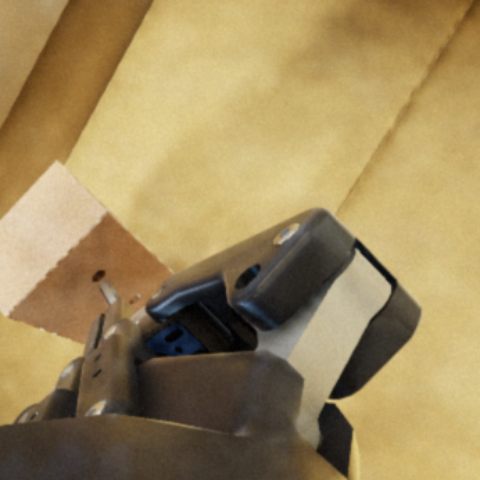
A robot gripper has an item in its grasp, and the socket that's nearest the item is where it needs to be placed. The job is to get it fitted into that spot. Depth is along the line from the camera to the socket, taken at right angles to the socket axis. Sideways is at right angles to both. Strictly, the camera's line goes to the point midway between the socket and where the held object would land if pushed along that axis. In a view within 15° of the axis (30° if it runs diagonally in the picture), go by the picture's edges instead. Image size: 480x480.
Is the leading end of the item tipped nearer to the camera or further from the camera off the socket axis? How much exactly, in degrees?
Unclear from this view: probably between 4° nearer and 24° further. A closer look or another angle would help.
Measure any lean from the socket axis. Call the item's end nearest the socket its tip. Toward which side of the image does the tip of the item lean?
Right
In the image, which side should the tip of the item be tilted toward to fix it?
Left
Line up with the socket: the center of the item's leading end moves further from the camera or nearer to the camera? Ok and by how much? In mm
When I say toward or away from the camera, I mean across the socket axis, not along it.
4.4 mm nearer
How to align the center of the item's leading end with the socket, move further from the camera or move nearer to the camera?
Nearer
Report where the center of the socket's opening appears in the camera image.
[98, 276]
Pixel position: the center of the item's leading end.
[104, 284]
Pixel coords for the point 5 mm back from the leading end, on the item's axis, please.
[109, 293]
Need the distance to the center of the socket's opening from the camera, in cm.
20.6 cm
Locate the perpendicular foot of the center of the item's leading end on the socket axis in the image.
[102, 279]
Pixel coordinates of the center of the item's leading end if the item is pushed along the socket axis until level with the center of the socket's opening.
[101, 280]
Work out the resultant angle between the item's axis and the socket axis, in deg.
12
